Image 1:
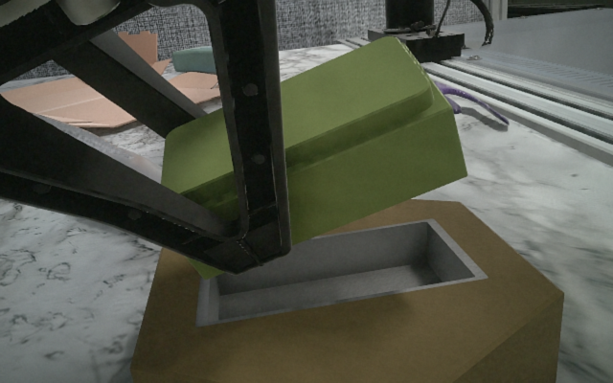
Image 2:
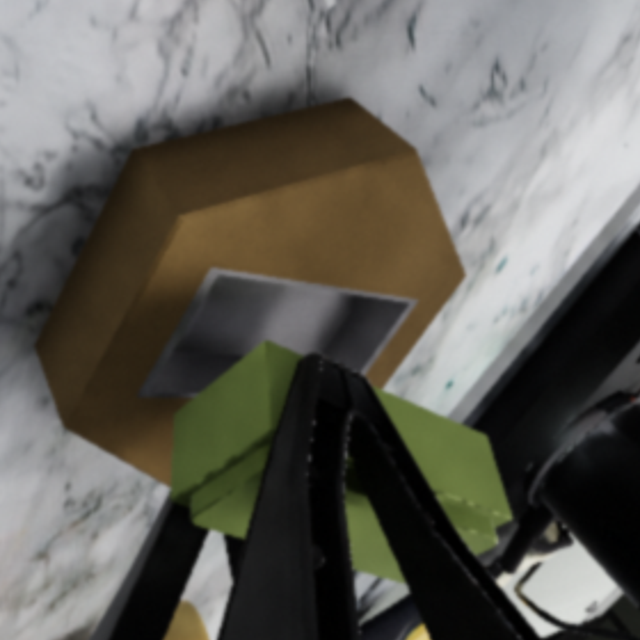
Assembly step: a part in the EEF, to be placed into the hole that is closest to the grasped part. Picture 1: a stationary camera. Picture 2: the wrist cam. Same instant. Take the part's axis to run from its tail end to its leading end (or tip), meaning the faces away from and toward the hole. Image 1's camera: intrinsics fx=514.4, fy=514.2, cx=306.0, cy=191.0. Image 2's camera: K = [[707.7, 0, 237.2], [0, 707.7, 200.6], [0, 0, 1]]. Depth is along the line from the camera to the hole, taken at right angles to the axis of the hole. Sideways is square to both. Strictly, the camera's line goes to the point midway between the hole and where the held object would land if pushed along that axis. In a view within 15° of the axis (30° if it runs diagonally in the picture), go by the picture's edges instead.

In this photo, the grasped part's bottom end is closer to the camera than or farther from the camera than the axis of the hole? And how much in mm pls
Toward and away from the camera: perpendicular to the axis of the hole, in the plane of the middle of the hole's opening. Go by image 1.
Closer, 2 mm
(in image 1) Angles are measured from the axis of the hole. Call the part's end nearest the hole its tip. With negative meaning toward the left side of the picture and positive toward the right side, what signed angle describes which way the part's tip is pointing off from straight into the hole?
+16°
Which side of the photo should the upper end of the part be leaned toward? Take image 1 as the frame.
The right.
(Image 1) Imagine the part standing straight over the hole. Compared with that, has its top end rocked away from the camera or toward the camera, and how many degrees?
Toward the camera, 20 degrees.
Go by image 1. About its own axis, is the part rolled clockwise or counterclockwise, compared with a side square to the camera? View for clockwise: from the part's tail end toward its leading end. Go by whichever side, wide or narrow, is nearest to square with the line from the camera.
Clockwise
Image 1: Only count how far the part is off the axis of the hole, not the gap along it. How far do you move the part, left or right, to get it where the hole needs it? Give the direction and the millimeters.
1 mm right
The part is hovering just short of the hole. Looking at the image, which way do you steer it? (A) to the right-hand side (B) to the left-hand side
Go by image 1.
A
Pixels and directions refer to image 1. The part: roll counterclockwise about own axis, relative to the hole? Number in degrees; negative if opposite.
-4
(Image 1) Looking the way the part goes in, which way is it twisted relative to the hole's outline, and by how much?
Clockwise, 4°
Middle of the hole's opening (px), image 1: (331, 264)
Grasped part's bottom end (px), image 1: (319, 186)
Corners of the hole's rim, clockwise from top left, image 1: (211, 254), (426, 221), (476, 276), (207, 322)
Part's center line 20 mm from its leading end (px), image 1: (288, 123)
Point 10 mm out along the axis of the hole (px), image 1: (328, 231)
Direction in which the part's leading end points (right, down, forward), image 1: [0.36, 0.69, 0.63]
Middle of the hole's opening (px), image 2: (290, 343)
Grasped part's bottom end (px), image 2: (335, 424)
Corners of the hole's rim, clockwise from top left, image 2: (218, 274), (410, 303), (344, 395), (148, 392)
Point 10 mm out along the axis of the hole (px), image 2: (312, 373)
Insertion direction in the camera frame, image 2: [-0.45, -0.55, 0.71]
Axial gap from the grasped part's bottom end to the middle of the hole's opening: 23 mm
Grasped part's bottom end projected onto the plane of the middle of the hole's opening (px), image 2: (282, 349)
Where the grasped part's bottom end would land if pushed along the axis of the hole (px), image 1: (327, 269)
